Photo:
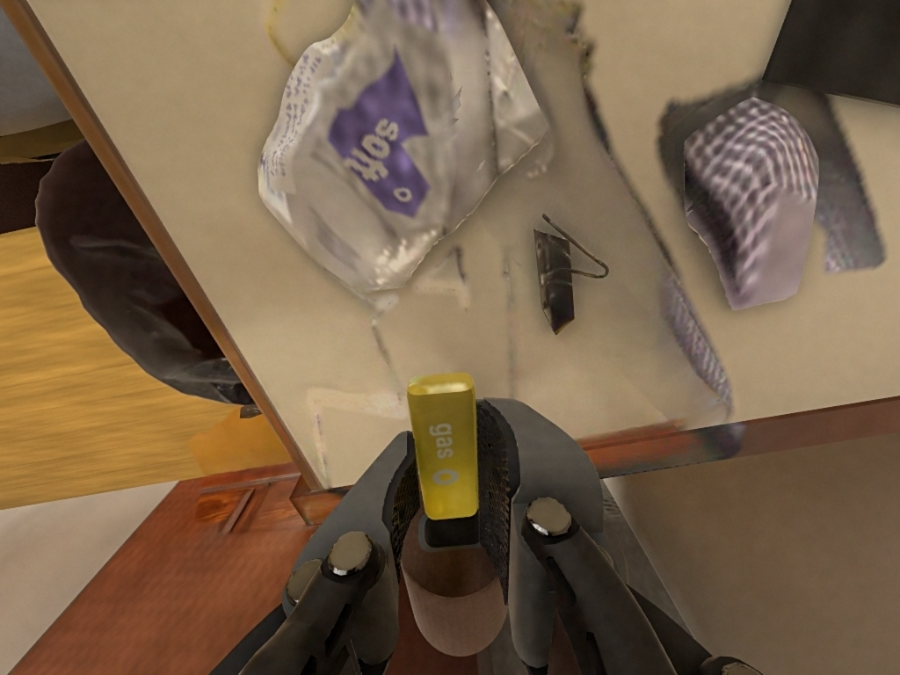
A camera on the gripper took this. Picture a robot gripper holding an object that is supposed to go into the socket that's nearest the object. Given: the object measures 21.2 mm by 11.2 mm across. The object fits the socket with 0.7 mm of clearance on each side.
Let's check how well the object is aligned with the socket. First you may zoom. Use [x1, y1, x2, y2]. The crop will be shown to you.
[290, 390, 530, 630]
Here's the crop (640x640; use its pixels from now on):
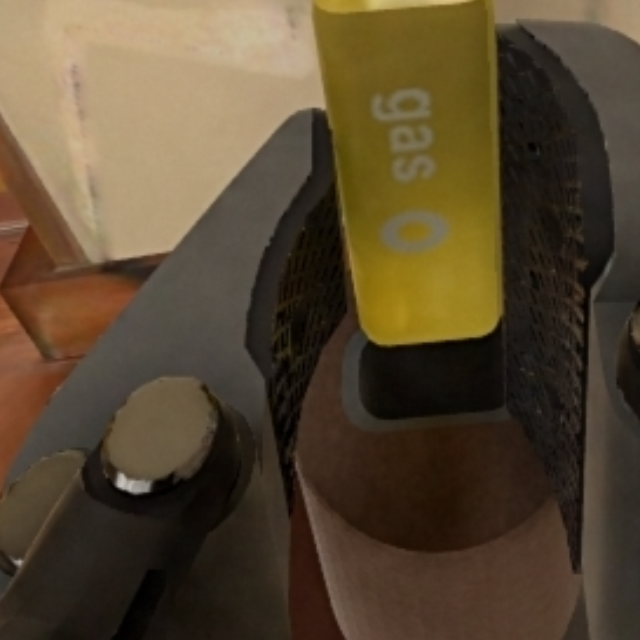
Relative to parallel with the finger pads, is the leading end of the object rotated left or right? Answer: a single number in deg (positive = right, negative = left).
1
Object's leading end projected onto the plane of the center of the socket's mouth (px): [432, 324]
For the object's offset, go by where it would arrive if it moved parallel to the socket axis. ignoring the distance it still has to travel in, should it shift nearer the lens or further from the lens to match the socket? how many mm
nearer the lens, 7 mm
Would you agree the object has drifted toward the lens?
No
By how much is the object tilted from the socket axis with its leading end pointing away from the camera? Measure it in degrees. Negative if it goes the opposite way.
0
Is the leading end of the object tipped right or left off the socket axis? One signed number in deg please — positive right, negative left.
0
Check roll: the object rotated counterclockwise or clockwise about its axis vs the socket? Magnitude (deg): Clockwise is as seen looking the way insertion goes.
0°
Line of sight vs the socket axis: 30°
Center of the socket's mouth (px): [436, 368]
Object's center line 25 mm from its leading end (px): [420, 195]
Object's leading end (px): [431, 311]
